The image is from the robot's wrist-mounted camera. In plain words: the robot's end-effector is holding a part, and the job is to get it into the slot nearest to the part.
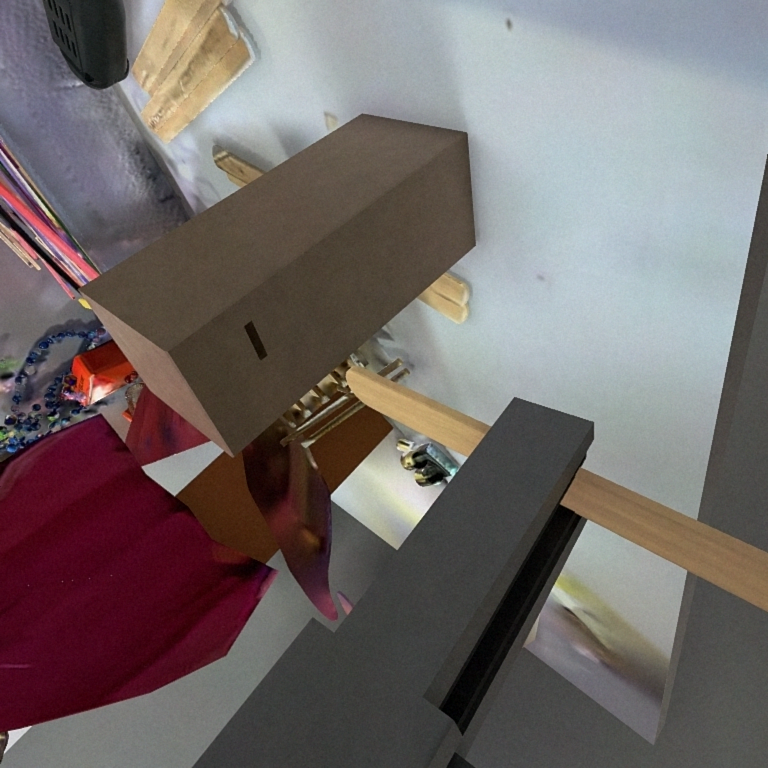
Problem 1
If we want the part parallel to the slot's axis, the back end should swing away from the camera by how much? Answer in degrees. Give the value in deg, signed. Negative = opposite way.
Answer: 4

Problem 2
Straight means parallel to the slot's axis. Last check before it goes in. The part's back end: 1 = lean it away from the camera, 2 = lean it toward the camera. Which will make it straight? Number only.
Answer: 1

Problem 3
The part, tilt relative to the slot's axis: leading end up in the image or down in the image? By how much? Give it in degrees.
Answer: Down, 3 deg

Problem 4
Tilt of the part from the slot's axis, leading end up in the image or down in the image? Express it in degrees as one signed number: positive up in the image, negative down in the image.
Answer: -3

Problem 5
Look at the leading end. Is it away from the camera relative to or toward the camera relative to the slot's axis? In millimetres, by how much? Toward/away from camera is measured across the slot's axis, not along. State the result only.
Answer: Away, 5 mm

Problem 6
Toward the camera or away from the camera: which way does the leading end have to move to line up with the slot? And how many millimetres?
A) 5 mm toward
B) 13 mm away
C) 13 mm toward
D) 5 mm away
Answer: A
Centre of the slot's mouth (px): [256, 341]
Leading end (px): [349, 379]
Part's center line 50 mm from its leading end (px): [551, 478]
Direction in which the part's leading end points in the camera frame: [-0.71, -0.33, 0.62]
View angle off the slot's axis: 43 deg
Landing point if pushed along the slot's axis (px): [275, 338]
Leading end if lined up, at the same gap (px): [329, 384]
